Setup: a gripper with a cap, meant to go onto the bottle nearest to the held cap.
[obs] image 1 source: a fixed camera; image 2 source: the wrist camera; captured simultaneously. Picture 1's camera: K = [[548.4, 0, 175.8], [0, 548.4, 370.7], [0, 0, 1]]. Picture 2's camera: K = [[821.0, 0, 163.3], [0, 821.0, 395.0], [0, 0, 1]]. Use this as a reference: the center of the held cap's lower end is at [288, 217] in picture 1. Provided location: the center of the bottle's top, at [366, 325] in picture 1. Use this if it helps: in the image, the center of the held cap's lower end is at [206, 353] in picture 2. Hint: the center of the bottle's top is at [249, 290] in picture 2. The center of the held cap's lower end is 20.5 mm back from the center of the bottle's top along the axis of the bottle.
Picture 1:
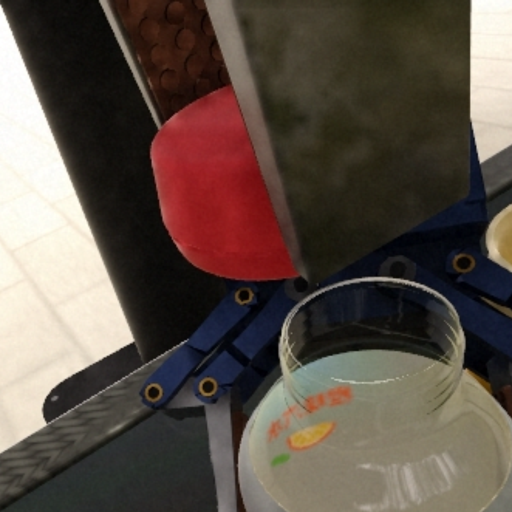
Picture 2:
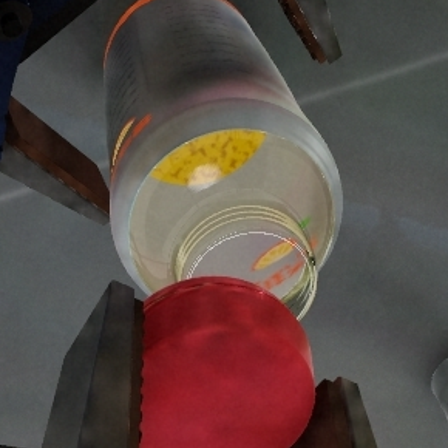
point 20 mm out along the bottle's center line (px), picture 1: [362, 224]
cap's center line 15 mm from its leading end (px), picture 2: [214, 400]
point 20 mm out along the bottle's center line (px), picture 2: [265, 340]
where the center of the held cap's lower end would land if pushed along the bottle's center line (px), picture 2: [195, 300]
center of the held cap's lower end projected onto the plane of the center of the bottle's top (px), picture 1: [301, 315]
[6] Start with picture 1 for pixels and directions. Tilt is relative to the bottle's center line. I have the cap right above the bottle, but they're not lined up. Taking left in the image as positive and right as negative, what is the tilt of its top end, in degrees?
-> 1.5°
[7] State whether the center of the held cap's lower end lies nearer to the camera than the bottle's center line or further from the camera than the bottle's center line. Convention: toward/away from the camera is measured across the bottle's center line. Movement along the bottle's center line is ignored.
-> further
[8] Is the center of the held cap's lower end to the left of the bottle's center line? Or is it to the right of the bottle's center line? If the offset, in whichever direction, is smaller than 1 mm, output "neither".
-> left
